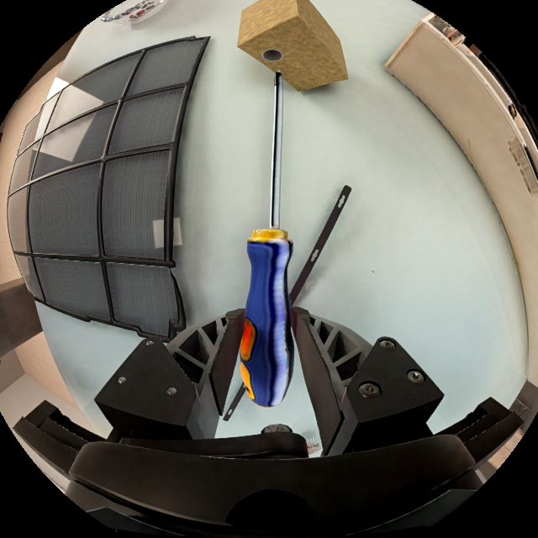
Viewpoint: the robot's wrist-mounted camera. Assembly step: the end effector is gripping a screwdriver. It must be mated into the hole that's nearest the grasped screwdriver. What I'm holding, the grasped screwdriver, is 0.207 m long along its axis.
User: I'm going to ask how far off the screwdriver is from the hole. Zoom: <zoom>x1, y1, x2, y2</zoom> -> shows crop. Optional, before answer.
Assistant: <zoom>230, 30, 330, 130</zoom>
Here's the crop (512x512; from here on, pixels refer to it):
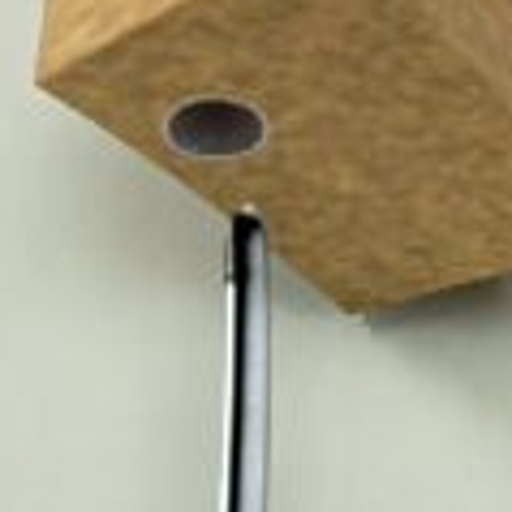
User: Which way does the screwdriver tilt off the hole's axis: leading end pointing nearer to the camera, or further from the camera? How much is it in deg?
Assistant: 0 degrees
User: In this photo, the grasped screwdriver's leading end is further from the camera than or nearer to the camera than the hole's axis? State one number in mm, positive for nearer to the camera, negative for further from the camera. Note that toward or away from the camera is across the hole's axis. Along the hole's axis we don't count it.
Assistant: -5.6
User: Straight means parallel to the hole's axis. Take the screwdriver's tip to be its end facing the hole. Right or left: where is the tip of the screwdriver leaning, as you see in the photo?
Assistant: right
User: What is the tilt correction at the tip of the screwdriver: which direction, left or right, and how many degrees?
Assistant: Left, 2°
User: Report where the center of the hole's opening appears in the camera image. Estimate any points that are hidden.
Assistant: (215, 128)
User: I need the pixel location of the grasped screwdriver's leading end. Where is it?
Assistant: (246, 206)
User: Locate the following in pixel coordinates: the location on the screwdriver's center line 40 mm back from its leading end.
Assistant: (238, 477)
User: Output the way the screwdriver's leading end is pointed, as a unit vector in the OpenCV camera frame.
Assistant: [0.03, -0.98, -0.19]
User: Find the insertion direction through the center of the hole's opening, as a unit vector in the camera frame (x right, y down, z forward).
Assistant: [0.00, -0.98, -0.20]
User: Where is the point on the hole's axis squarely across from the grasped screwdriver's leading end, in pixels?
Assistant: (216, 176)
